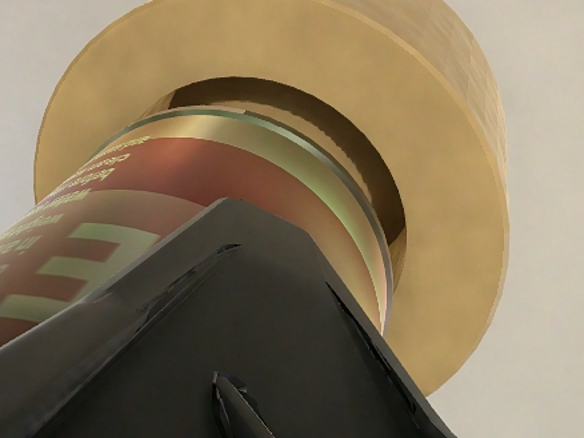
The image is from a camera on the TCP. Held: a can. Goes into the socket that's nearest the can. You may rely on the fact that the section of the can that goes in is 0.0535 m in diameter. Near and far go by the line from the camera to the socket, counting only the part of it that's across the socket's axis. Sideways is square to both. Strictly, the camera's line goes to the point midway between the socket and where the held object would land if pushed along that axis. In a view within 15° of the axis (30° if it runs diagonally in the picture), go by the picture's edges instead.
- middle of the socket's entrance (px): (247, 223)
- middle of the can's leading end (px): (218, 268)
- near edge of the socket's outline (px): (321, 99)
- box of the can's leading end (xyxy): [62, 105, 392, 421]
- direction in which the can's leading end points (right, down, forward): [0.32, -0.22, 0.92]
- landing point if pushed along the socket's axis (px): (251, 211)
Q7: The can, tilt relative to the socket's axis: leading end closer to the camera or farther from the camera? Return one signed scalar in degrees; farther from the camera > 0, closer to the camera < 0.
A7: 4
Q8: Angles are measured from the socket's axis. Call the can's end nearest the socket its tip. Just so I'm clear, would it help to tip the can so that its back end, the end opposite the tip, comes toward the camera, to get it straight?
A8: No
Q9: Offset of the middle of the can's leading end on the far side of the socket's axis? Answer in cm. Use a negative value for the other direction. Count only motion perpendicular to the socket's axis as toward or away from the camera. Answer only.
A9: -0.26
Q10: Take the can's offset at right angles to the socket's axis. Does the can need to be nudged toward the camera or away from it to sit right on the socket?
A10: Away from it
